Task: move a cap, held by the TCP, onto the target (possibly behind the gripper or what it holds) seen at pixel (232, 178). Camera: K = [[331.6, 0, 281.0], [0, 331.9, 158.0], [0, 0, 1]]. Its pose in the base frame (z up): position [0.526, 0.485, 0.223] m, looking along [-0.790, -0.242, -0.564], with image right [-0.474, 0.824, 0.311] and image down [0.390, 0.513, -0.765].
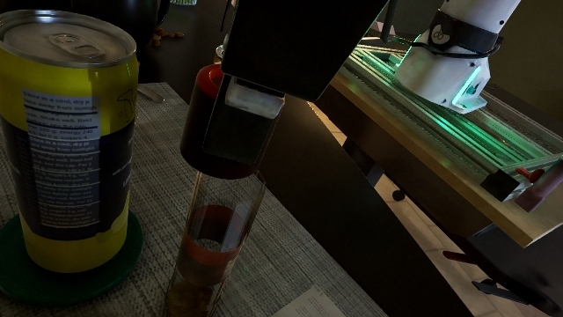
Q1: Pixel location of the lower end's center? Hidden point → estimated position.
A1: (221, 152)

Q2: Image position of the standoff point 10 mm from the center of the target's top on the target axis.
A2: (237, 162)

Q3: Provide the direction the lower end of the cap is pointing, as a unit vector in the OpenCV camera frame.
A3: [-0.33, 0.76, 0.56]

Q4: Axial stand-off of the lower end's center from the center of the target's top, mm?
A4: 5.2 mm

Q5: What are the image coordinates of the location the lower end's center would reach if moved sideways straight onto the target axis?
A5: (235, 170)

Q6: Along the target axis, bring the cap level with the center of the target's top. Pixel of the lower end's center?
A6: (219, 160)

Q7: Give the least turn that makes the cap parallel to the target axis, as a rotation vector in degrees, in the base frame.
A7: [1, 1, 0]

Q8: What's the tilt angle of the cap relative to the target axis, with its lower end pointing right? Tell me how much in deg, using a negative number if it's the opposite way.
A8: -1

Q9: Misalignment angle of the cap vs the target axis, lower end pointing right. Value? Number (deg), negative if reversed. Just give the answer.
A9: -1

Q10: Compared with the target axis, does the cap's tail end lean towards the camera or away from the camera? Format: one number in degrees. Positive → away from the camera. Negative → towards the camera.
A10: 0

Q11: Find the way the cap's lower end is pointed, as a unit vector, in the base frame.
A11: [0.01, -0.01, -1.00]

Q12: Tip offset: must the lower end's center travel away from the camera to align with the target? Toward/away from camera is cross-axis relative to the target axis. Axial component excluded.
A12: no

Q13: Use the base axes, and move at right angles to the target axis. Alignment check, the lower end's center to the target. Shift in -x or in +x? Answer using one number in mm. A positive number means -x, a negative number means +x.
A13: -5.0

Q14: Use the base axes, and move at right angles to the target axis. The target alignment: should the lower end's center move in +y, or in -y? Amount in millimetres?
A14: +y, 12.2 mm

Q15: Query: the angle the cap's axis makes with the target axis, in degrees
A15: 1°
